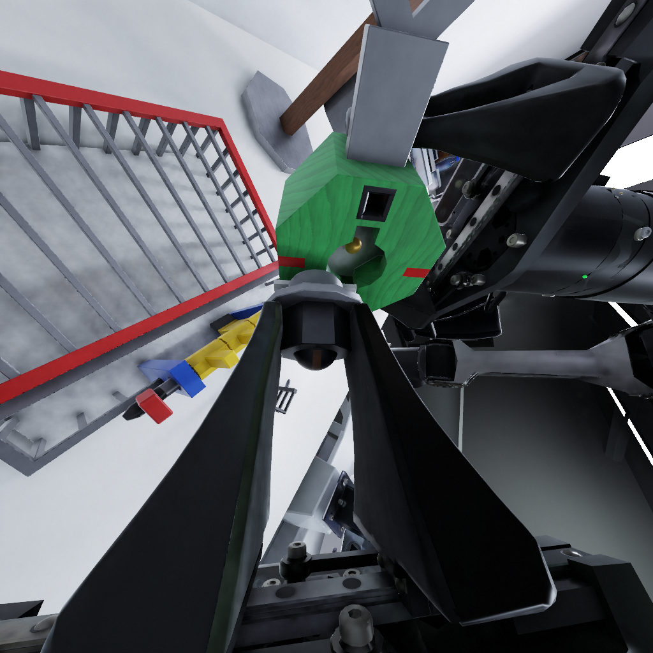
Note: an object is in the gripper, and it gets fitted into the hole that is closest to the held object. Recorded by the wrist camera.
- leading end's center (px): [315, 284]
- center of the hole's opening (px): [356, 267]
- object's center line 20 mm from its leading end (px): [315, 325]
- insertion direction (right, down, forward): [-0.02, -0.84, 0.55]
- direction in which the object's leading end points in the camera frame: [-0.02, -0.92, 0.39]
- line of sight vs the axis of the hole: 41.6 degrees
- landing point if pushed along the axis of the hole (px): [315, 278]
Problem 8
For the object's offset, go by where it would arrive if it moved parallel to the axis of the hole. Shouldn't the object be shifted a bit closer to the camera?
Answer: Yes
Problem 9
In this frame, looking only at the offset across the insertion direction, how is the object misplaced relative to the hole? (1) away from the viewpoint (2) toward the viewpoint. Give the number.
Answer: 1
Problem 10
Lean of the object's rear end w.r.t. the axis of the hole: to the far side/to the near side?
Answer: far side
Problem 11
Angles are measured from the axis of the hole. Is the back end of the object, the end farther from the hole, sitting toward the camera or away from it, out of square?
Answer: Away from it
